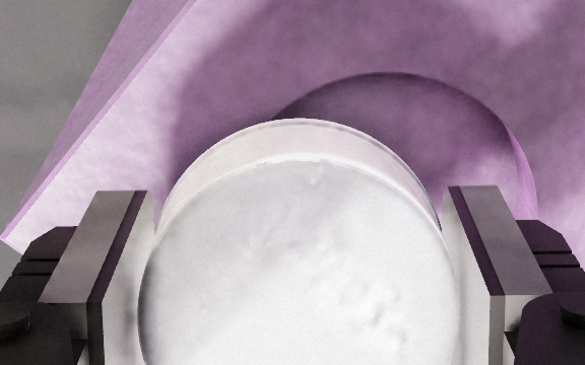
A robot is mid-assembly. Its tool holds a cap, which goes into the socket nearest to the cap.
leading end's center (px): (298, 262)
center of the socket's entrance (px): (382, 223)
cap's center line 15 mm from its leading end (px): (299, 296)
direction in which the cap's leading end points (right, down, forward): [-0.04, -0.09, 1.00]
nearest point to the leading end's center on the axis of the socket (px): (387, 240)
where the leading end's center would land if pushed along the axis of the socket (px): (297, 244)

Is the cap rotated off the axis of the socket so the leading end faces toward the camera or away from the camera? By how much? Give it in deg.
7 deg away

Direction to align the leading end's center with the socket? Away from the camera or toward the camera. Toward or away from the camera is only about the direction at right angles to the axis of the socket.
toward

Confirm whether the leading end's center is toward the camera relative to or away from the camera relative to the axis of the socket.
away
